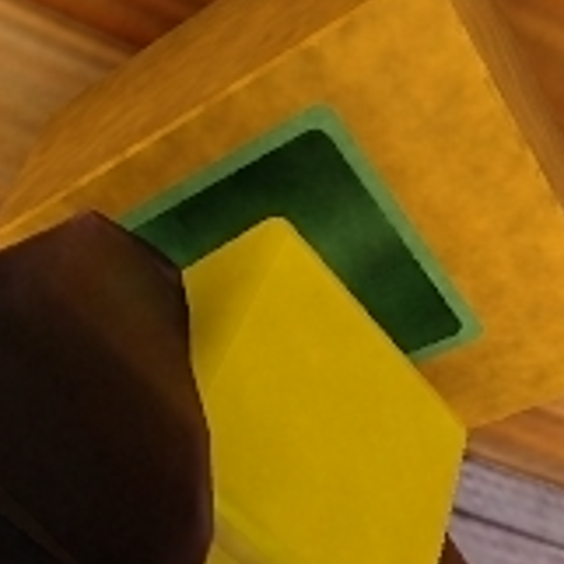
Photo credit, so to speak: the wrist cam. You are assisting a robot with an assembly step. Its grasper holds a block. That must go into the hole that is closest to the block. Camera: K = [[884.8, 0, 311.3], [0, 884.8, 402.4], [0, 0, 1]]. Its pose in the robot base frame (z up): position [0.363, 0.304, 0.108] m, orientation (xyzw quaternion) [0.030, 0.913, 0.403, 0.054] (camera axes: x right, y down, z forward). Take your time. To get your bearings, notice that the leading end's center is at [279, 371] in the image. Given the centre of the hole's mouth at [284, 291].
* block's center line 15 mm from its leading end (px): [230, 480]
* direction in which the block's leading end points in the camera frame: [0.28, -0.70, 0.66]
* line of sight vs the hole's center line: 41 degrees
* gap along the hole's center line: 15.4 mm
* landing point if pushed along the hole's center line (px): [292, 276]

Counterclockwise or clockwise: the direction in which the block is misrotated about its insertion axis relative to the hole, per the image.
counterclockwise

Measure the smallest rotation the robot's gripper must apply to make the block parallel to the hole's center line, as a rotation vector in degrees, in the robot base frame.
[-2, -12, 0]

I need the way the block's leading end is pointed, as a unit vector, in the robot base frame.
[-0.20, 0.04, -0.98]

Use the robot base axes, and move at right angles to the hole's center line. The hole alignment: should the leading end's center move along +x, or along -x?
+x

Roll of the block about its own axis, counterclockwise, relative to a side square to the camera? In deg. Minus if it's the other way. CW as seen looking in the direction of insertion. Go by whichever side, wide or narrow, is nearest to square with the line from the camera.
-31

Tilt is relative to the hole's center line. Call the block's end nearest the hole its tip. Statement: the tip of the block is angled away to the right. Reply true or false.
true

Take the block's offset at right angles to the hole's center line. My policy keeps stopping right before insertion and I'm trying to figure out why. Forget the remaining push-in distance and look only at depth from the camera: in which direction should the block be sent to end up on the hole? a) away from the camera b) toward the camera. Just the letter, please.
a

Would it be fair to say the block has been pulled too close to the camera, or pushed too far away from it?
pulled
